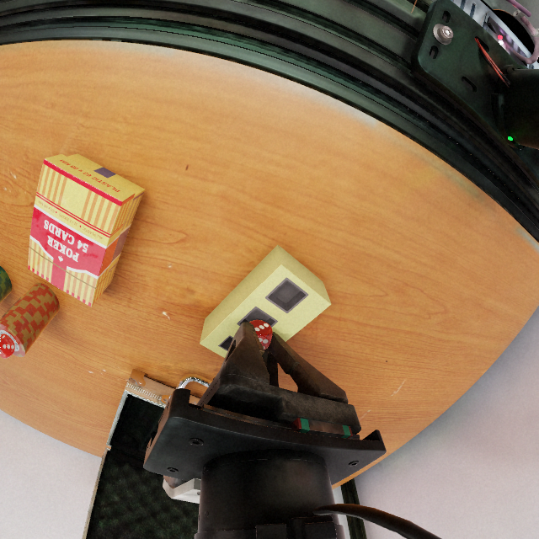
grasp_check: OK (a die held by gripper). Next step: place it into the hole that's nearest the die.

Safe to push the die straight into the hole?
Not yet. Roll the die 21 degrees clockwise, as seen from its rear end. Then guide it straight in.

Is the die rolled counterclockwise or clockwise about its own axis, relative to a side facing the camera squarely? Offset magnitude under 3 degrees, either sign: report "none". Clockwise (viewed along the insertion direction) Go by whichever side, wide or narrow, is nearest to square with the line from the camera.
clockwise

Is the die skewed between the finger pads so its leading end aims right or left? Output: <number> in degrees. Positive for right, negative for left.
0
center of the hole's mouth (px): (257, 322)
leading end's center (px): (257, 328)
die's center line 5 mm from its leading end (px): (257, 332)
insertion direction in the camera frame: [-0.04, -0.49, 0.87]
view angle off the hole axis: 40 degrees
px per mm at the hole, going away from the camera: 1.0
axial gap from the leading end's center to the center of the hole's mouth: 5.7 mm
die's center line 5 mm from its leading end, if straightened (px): (257, 332)
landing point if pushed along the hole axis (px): (257, 323)
